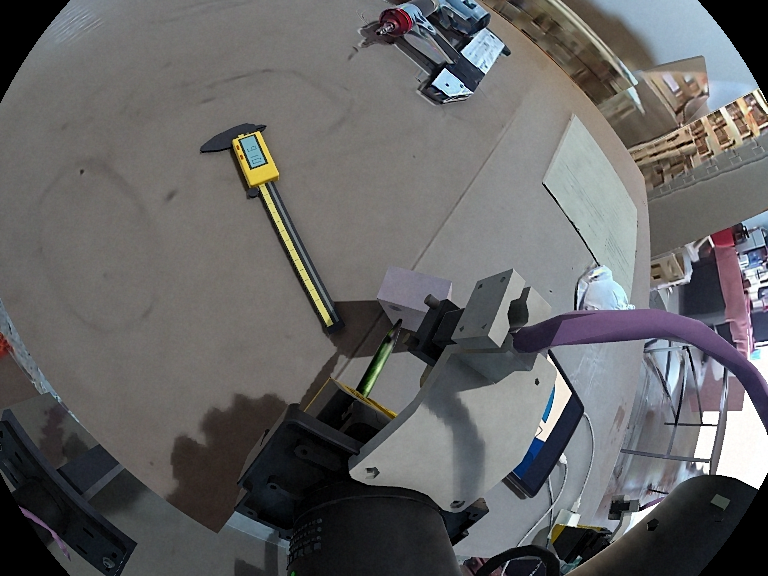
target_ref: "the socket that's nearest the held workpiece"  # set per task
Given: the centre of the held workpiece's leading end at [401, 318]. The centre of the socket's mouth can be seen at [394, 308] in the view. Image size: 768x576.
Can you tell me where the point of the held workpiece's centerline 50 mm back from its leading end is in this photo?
[369, 378]

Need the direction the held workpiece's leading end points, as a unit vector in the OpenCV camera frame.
[0.45, -0.78, 0.44]

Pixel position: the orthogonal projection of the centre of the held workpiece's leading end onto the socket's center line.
[391, 316]

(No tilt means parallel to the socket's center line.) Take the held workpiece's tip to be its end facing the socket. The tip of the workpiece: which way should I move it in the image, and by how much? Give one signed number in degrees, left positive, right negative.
7°

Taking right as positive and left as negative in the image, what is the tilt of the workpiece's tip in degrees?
7°

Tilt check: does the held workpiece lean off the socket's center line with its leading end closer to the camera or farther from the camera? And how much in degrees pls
farther, 9°

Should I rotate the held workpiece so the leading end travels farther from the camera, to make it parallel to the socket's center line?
no

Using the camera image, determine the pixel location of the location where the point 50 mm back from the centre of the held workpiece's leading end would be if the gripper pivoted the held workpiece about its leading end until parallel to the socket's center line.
[377, 383]

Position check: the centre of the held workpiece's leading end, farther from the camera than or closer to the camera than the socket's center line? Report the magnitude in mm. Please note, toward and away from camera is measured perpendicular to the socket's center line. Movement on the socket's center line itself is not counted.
Can't tell exactly from this view: somewhere between 8.0 mm closer and 5.0 mm farther. A closer look or another angle would help.

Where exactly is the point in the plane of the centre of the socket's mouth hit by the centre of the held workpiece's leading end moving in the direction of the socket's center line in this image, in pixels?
[404, 310]

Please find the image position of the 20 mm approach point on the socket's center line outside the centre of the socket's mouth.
[385, 332]
